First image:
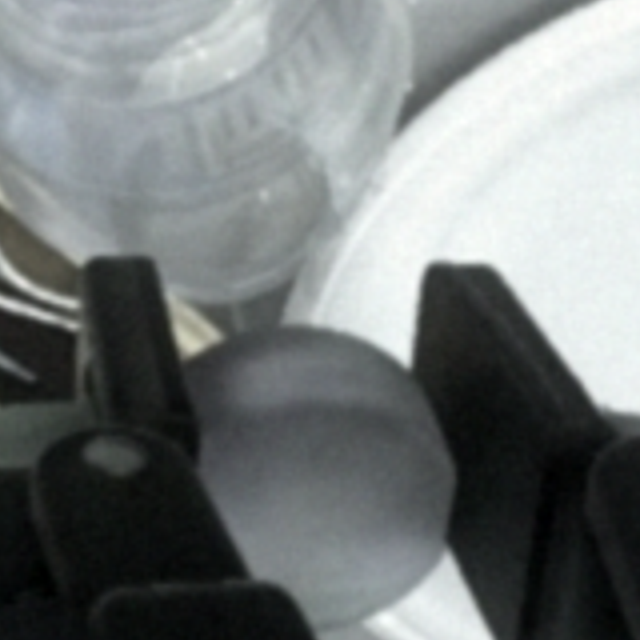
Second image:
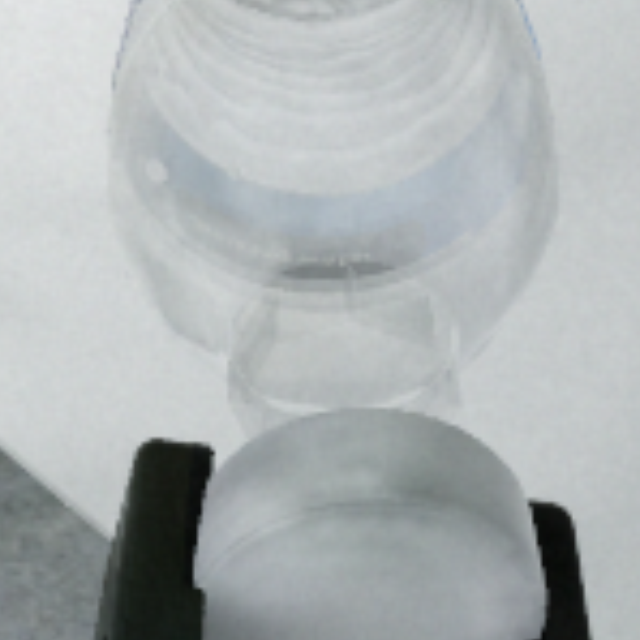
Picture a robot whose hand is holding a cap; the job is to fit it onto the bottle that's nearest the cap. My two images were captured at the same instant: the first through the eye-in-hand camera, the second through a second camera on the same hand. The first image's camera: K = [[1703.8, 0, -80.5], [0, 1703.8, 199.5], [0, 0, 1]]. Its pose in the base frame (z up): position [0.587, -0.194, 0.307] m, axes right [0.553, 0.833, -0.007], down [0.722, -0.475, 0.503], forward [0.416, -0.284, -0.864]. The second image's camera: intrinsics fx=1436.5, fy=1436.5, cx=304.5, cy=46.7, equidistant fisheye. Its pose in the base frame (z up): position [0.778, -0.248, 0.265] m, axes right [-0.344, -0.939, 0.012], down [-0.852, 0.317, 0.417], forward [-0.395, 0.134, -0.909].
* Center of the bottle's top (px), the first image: (231, 252)
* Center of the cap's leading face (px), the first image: (278, 443)
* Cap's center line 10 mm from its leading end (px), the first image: (297, 511)
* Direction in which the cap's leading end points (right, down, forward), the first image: [0.00, -0.51, 0.86]
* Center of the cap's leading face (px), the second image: (360, 533)
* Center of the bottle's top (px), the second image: (347, 405)
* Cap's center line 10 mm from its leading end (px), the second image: (365, 615)
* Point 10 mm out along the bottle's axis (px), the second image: (351, 468)
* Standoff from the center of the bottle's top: 26 mm
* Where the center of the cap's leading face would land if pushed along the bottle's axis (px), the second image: (349, 358)
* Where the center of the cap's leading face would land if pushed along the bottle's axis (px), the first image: (238, 298)
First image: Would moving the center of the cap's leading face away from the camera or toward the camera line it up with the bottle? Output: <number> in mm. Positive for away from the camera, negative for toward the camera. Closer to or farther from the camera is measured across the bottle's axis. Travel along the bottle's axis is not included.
-6
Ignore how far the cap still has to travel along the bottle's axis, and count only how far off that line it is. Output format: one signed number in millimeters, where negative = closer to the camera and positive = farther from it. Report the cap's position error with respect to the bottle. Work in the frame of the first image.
6
